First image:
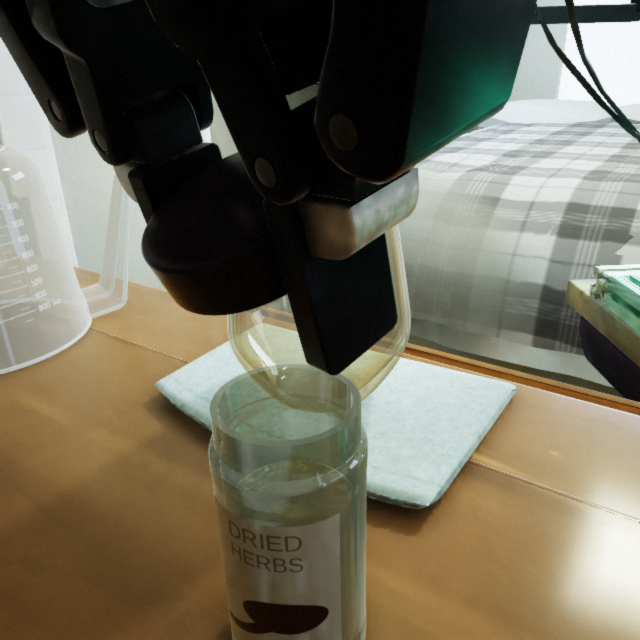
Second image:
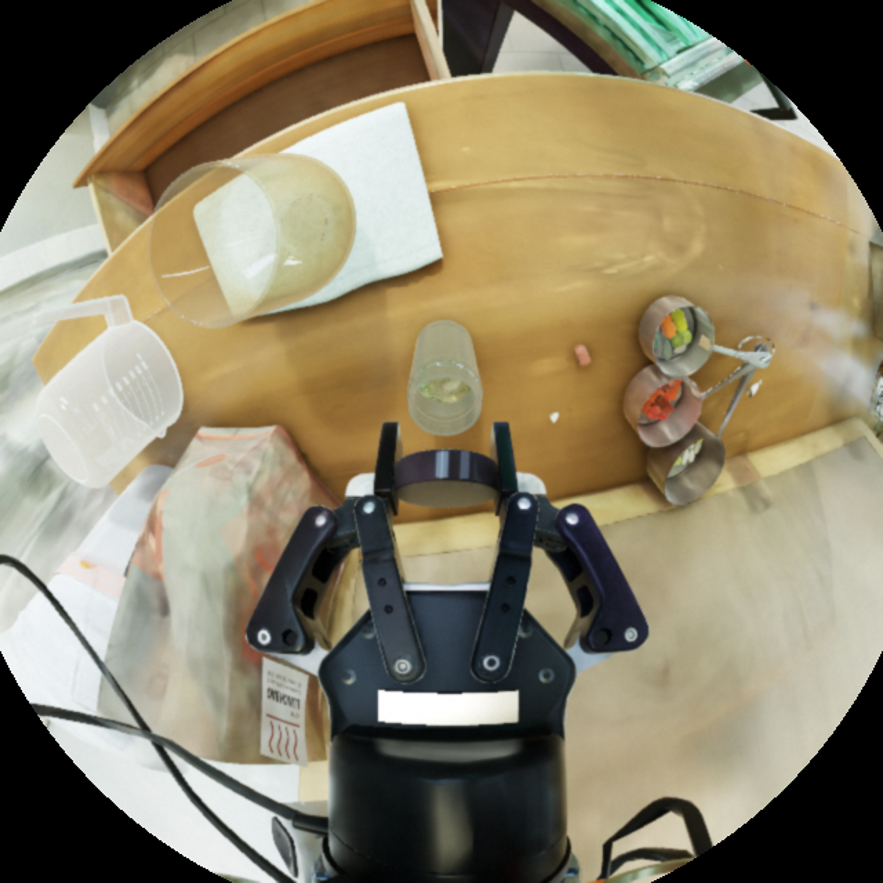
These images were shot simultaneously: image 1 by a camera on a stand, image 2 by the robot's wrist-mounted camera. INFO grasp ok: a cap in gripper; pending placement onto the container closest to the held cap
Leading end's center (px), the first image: [259, 242]
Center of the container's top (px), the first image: [285, 400]
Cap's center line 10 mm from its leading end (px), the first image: [238, 206]
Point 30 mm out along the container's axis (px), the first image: [279, 290]
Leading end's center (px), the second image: [446, 469]
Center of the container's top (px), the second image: [445, 406]
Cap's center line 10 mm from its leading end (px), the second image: [446, 491]
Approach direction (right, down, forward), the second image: [0.00, -0.61, 0.79]
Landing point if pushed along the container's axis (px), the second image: [445, 414]
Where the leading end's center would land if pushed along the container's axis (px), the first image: [271, 408]
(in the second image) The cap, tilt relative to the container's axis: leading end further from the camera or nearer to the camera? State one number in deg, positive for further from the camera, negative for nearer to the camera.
-27
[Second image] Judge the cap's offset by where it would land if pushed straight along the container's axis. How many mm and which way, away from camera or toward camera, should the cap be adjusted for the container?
4.9 mm toward the camera.
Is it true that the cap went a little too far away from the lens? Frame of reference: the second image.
Yes
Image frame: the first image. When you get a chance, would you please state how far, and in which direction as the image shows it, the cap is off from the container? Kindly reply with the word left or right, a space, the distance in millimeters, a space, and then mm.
left 3.8 mm
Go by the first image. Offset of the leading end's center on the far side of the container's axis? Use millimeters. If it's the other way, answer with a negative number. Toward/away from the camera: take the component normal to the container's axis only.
-3.1
